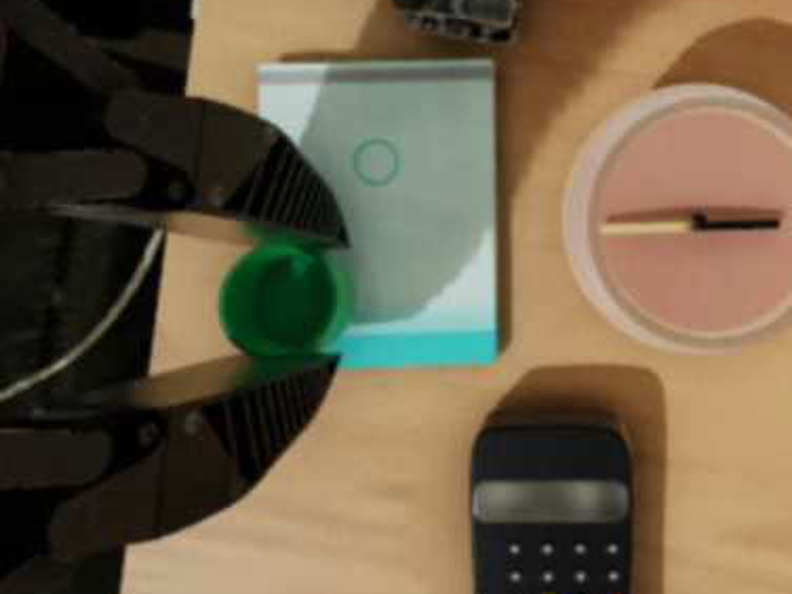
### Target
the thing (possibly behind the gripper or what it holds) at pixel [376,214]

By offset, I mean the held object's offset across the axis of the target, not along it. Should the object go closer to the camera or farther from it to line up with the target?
Closer
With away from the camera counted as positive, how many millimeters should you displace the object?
-24.0 mm
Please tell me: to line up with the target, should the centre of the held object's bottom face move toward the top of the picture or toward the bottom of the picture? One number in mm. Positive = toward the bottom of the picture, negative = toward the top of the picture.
-17.9
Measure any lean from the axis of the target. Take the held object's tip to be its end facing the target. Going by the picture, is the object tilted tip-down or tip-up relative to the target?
tip-down
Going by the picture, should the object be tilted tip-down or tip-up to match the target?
tip-up
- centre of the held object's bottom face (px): [304, 299]
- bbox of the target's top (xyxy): [256, 58, 495, 371]
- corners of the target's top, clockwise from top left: [256, 60], [491, 58], [495, 366], [261, 371]
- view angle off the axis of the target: 19°
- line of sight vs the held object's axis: 24°
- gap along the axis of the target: 5.8 mm
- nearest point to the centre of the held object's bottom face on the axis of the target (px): [370, 215]
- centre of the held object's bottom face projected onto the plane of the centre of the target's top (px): [313, 295]
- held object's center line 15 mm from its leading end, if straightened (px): [277, 309]
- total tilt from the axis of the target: 9°
